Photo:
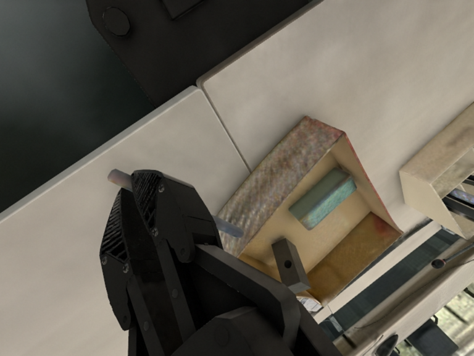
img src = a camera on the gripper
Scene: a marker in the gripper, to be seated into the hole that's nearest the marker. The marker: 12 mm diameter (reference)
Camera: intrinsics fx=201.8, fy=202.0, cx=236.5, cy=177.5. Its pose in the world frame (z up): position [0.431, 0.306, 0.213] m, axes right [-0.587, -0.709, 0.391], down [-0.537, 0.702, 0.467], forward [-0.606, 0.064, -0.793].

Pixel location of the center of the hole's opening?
(287, 264)

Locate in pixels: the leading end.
(241, 234)

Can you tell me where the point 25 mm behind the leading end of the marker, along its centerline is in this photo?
(225, 226)

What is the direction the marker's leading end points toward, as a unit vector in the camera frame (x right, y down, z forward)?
[0.68, 0.46, 0.57]

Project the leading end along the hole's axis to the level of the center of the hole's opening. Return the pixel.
(292, 267)

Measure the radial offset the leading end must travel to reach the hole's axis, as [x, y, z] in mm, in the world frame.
[0.0, 3.1, -8.8]

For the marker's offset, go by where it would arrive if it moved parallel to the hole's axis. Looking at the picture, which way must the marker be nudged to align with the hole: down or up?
Up

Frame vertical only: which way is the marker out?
Toward the bottom

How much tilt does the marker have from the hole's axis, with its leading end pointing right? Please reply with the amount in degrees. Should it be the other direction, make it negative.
7

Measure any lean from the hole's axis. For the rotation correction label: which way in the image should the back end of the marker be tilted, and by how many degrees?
Right, 7°

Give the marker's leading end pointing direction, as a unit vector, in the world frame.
[-0.99, -0.12, 0.03]

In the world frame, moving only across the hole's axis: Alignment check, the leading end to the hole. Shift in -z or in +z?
-z

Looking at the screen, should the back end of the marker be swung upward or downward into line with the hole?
upward

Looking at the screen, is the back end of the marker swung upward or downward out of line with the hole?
downward
